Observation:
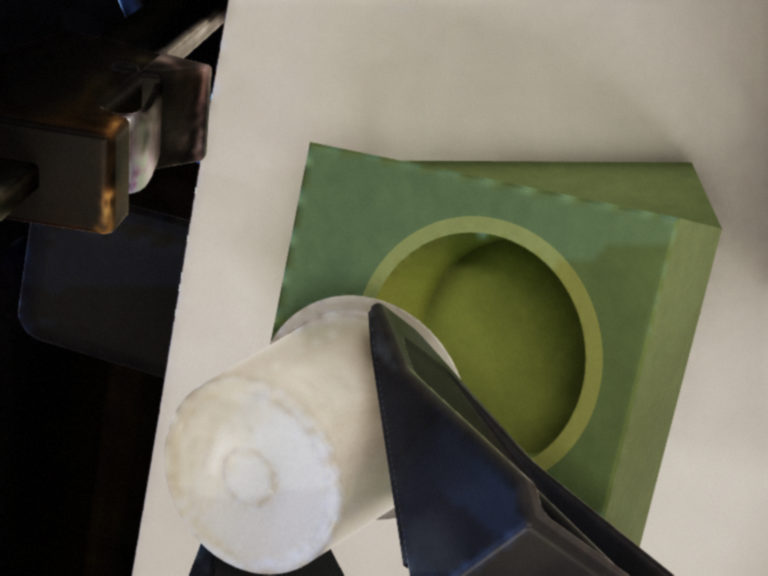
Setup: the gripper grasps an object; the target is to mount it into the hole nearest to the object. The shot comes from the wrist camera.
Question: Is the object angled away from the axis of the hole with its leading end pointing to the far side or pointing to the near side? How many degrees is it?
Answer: Far side, 4 deg
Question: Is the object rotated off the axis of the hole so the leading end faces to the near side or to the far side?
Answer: Far side
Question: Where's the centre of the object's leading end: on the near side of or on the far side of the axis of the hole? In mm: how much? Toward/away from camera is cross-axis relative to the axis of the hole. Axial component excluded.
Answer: Far side, 24.7 mm
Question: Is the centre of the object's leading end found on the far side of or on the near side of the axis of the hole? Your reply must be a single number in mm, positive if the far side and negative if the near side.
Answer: 24.7
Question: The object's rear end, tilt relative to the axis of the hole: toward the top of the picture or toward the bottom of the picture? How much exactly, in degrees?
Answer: Down, 10 deg
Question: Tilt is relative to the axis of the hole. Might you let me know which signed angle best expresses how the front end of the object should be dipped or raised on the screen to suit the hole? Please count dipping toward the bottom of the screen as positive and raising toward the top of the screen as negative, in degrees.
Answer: +10°
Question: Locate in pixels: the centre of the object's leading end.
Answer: [359, 408]
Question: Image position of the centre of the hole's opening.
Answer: [468, 352]
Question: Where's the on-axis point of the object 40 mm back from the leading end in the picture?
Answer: [261, 468]
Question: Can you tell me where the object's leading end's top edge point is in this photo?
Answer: [329, 296]
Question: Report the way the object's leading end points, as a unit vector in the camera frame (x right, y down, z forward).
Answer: [0.41, -0.15, 0.90]
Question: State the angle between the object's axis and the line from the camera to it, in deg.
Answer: 31 deg
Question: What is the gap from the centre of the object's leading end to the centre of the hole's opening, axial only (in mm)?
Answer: 8.2 mm
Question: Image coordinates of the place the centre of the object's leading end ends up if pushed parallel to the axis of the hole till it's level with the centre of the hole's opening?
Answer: [378, 404]
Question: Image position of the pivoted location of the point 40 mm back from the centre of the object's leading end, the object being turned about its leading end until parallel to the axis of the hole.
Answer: [240, 434]
